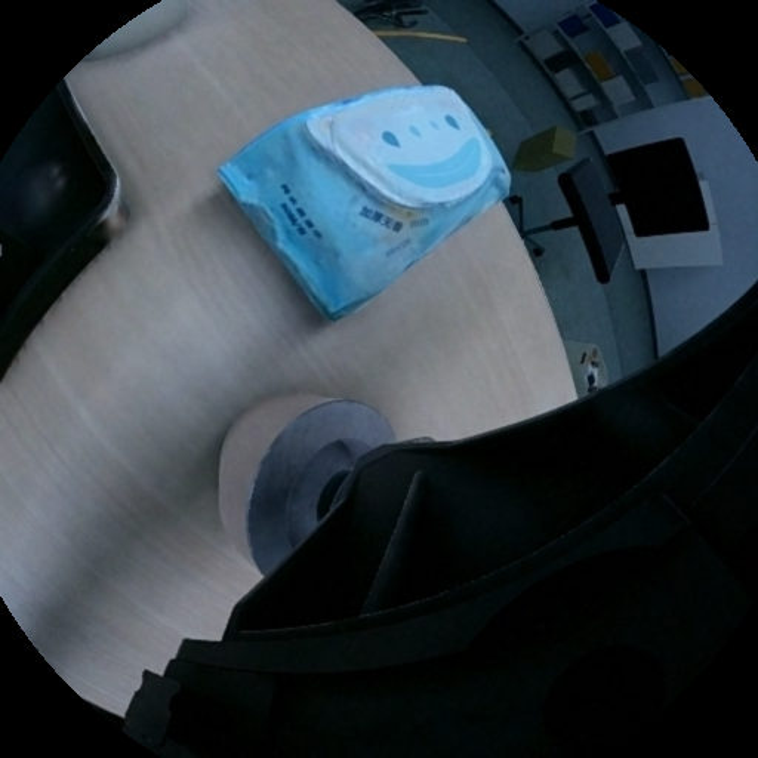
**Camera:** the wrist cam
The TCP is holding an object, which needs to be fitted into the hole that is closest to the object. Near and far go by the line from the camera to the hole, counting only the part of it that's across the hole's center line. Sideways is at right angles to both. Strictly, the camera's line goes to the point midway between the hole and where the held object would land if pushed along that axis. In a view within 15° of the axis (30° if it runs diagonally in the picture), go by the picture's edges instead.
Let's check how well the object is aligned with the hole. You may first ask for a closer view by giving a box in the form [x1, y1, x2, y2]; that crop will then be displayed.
[210, 380, 450, 620]
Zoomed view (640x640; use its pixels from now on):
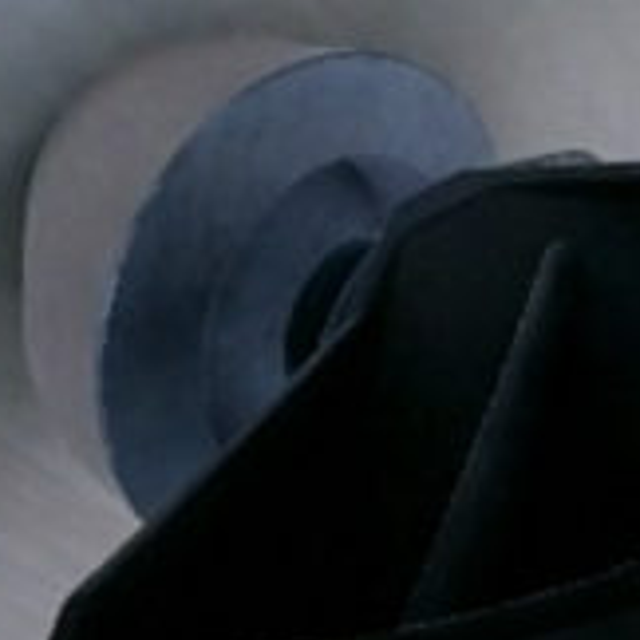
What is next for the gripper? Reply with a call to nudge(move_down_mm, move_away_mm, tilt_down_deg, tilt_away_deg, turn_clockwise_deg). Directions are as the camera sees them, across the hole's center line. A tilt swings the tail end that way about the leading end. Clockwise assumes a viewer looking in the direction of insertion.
nudge(0.9, 5.3, -1, -6, 0)
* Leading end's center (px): (355, 327)
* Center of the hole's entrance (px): (353, 331)
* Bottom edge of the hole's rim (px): (286, 494)
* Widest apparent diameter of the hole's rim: 356 px
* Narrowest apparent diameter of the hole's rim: 247 px
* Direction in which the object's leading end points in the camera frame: [-0.82, -0.08, 0.57]
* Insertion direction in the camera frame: [-0.77, -0.01, 0.63]
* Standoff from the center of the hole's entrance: 4.8 mm
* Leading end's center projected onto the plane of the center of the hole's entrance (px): (336, 319)
